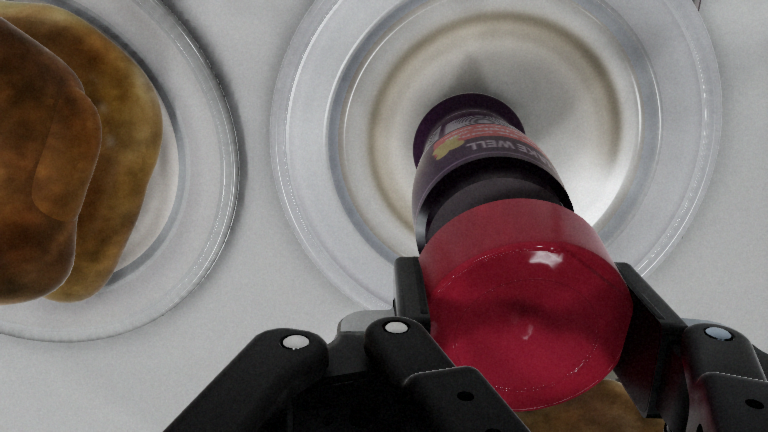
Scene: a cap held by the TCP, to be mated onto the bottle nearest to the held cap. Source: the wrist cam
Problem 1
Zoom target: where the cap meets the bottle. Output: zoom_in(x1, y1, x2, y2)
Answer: zoom_in(260, 50, 620, 410)
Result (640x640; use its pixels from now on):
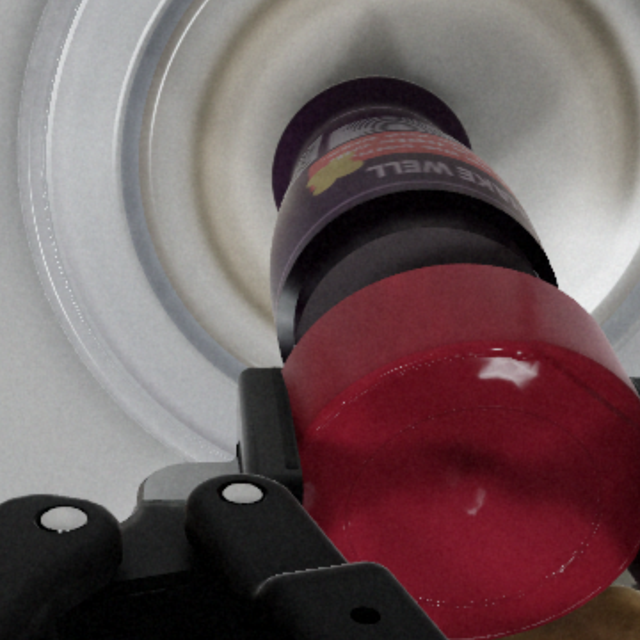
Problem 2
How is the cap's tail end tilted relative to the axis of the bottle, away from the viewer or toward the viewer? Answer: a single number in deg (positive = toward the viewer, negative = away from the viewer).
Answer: -9.1
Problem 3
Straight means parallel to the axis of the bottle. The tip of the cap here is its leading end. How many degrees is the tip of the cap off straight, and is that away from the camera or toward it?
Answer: 9.1°, toward the camera
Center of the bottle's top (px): (427, 353)
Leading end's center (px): (443, 414)
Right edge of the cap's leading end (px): (616, 365)
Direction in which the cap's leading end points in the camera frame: [-0.01, -0.50, 0.87]
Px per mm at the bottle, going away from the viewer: 5.7
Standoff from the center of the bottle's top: 20.9 mm
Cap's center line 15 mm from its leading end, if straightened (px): (460, 467)
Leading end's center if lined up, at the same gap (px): (445, 413)
